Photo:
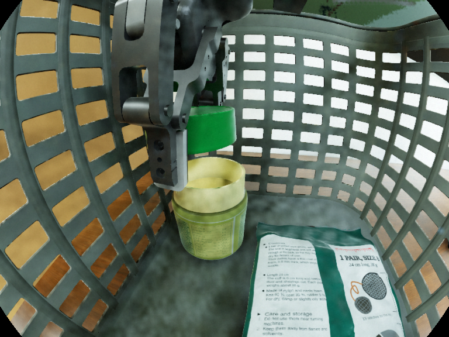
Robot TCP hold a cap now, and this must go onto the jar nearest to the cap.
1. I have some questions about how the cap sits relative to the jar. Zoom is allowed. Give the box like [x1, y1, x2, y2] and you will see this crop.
[80, 50, 250, 220]
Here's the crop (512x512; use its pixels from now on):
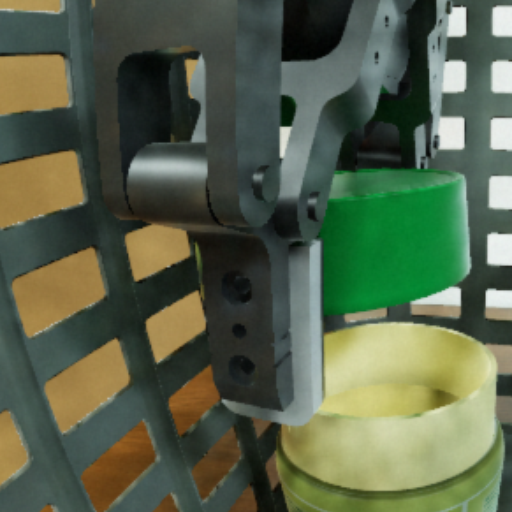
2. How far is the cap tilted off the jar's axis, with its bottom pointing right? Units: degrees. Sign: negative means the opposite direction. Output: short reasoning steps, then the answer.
Bottom at [335, 270]
10 mm back along its center line: [331, 232]
If it were straight, that would be at [332, 232]
The difference has a component of 1.1 px left
At about 4.0 px/mm, that's 1.1 / 4.0 = 0.3 mm
Its tail end leans asin(0.3 / 10) = 2° that way, so its bottom points right
So: +2
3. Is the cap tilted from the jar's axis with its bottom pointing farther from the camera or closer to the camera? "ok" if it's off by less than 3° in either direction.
ok
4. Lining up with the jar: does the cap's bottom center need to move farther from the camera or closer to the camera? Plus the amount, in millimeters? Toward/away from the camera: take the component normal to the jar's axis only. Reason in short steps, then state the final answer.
Bottom at [335, 270], jar at [385, 362]
Gap along the axis ≈ 27.4 mm
Pushed straight on, it lands at [342, 368]
Its miss has a component of 2.2 px closer to the camera
Scale that way ≈ 1.56 px/mm
Offset = 2.2 / 1.56 = 1.4 mm
So: 1.4 mm farther
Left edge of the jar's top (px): [273, 370]
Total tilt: 2°
